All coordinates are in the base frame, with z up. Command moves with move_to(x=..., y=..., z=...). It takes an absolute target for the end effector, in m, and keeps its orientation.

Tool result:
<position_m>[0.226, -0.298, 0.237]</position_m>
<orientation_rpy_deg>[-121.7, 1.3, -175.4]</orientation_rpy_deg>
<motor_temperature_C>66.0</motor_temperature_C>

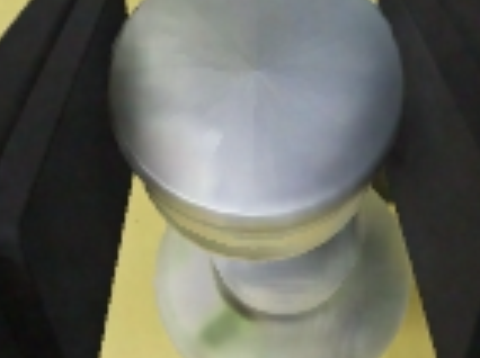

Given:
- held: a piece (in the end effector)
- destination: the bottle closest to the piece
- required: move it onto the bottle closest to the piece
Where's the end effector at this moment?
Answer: [0.226, -0.298, 0.237]
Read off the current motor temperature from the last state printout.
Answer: 66.0 C
